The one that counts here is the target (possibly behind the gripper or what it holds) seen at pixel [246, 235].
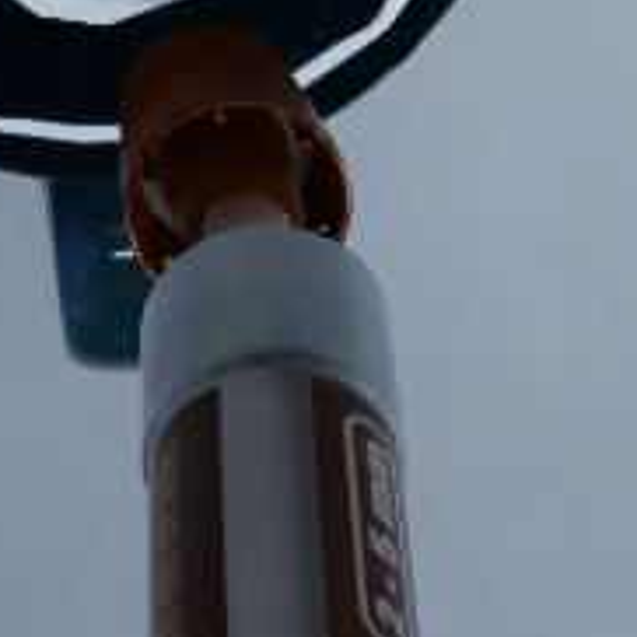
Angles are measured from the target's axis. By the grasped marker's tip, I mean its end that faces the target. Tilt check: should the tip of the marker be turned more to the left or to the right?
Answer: left
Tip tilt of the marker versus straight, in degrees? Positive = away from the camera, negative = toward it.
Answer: -10°
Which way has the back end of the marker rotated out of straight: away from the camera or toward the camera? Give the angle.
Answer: Away from the camera, 10°
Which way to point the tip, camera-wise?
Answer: Away from the camera.
